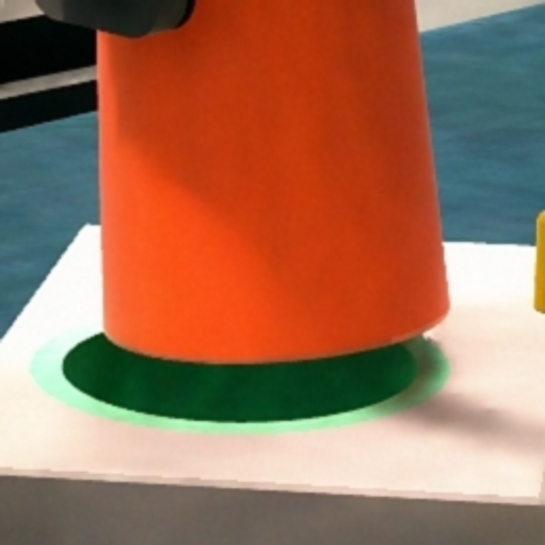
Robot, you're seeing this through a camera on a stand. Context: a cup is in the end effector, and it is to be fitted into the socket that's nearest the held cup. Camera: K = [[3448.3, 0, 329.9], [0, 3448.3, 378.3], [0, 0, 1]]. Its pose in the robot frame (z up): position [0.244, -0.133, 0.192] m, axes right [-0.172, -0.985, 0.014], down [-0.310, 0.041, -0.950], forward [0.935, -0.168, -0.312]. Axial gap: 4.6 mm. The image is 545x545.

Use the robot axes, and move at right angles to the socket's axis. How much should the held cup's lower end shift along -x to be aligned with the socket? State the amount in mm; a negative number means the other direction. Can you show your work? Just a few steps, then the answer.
Move right ≈ -4.7 mm, along [-0.15, -0.99, 0.00]
Move to the far side ≈ -5.9 mm, along [0.99, -0.15, 0.00]
x: -4.7 × -0.15 + -5.9 × 0.99 = -5.1 mm
=> 5.1

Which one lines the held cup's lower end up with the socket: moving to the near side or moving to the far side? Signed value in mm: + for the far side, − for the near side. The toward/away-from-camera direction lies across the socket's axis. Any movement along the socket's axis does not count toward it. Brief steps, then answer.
Leading end at (276, 318), socket at (240, 364)
Gap along the axis ≈ 4.6 mm
Pushed straight in, it lands at (276, 351)
Its miss has a component of 13.7 px to the far side
Scale that way ≈ 2.35 px/mm
Offset = 13.7 / 2.35 = 5.8 mm
=> -5.8

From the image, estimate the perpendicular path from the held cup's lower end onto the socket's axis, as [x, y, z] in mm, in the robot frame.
[-5.1, 5.6, 0.0]

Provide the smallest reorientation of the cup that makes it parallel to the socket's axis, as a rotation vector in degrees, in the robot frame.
[4, -4, 0]

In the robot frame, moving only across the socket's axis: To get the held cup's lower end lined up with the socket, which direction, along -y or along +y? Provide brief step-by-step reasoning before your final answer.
Move right ≈ -4.7 mm, along [-0.15, -0.99, 0.00]
Move to the far side ≈ -5.9 mm, along [0.99, -0.15, 0.00]
y: -4.7 × -0.99 + -5.9 × -0.15 = 5.5 mm
=> +y

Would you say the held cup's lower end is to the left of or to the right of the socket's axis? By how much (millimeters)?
4.7 mm right

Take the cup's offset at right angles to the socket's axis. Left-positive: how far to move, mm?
4.7 mm

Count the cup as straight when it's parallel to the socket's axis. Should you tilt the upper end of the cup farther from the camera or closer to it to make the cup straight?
closer

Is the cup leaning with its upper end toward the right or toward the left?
Its upper end is leaning toward the left.

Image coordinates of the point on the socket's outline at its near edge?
(238, 422)

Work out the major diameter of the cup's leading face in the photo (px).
348

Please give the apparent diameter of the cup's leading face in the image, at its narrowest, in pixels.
86

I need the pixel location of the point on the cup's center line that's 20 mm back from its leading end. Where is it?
(266, 169)

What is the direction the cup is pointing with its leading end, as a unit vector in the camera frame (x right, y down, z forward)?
[0.06, 0.96, 0.26]

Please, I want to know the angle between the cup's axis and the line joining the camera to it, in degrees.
76

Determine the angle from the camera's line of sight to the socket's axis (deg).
72

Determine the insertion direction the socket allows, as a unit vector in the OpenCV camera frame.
[-0.01, 0.95, 0.31]

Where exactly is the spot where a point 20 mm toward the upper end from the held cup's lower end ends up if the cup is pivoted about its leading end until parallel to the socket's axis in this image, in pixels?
(278, 170)

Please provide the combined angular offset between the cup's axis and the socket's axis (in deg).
5

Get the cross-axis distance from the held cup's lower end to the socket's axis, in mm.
7.5
